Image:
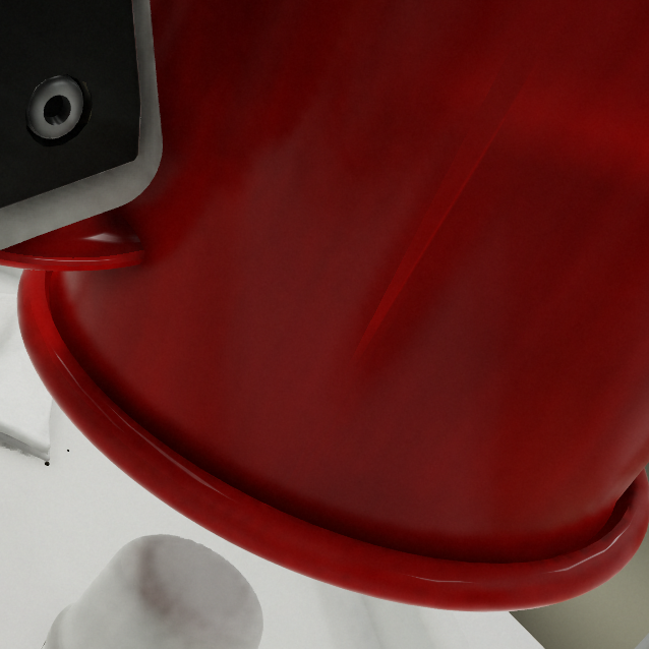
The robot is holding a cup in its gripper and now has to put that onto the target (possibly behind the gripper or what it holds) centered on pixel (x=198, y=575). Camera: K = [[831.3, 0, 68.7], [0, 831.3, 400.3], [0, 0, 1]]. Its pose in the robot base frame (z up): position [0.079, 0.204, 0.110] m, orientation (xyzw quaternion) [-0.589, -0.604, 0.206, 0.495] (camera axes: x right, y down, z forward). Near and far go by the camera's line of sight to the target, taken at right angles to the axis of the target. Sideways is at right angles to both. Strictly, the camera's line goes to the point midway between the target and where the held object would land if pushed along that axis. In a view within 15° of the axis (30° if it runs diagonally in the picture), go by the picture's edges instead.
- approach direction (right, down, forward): [-0.36, 0.83, 0.42]
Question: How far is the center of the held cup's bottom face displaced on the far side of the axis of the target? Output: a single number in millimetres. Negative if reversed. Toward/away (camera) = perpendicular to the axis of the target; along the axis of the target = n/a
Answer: 0.3
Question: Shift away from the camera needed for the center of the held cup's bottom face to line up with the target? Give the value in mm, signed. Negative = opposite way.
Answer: -0.3
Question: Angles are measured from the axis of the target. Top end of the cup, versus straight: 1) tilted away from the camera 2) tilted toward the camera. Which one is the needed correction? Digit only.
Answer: 1
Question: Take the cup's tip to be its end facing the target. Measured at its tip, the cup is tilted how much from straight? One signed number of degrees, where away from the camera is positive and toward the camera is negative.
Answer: +12°
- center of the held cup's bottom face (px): (313, 371)
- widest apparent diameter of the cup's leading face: 651 px
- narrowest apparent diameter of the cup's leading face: 313 px
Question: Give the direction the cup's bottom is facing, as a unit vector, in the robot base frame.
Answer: [-0.13, 0.17, -0.98]
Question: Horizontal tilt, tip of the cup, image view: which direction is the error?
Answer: Right
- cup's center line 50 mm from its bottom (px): (483, 22)
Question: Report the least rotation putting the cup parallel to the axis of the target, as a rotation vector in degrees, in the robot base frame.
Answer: [-10, -8, 0]
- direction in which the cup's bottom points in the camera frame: [-0.22, 0.78, 0.58]
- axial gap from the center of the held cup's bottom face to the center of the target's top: 40.9 mm
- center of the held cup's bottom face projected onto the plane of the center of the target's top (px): (198, 574)
